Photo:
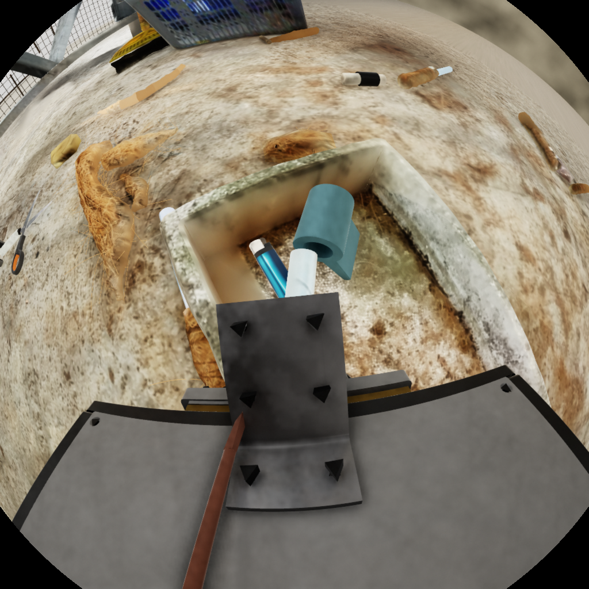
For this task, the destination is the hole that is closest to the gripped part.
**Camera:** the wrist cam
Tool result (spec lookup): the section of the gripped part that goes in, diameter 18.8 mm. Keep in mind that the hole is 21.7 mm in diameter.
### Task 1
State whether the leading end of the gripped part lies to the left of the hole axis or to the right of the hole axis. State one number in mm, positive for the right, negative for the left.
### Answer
-8.4
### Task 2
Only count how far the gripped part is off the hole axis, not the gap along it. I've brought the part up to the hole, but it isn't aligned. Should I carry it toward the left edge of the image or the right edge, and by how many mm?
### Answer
The right edge, 8.4 mm
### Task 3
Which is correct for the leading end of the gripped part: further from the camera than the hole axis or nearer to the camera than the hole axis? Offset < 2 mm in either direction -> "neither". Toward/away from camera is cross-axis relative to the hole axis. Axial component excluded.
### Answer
Further
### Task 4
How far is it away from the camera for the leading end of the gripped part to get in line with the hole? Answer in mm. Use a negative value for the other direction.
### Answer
-3.8
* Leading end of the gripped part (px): (303, 254)
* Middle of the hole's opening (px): (317, 250)
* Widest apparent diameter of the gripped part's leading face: 27 px
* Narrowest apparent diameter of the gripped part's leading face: 11 px
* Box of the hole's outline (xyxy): [302, 242, 333, 258]
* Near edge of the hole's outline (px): (320, 243)
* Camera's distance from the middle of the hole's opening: 17.4 cm
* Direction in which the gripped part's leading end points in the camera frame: [0.11, -0.96, 0.26]
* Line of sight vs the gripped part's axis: 65.3°
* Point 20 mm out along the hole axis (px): (310, 276)
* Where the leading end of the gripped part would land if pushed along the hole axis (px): (305, 249)
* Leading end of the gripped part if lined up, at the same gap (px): (316, 255)
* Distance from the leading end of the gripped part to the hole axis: 9.2 mm
